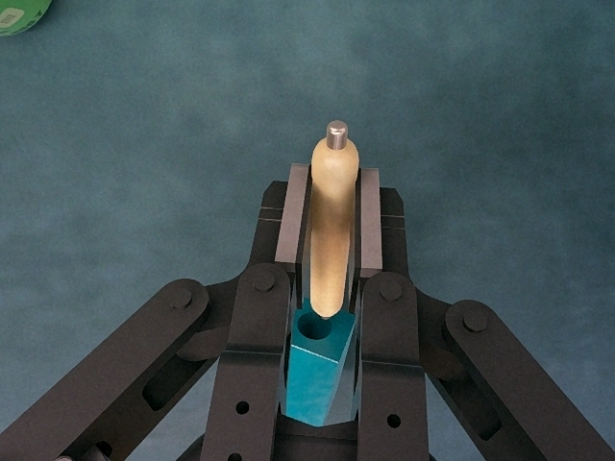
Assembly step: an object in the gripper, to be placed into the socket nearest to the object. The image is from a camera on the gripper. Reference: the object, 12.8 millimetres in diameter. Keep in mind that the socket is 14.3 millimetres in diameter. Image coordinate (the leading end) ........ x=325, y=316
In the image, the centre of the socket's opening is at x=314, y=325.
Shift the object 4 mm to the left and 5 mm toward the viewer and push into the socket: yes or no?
No. Tilt the object's back end 4 degrees to the right and 14 degrees away from the viewer, pivoting on its leading end. Then make that move, and guide it straight in.
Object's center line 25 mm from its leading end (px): x=327, y=283
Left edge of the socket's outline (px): x=297, y=321
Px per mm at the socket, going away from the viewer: 1.9
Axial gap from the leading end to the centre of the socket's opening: 2 mm
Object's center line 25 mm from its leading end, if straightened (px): x=335, y=271
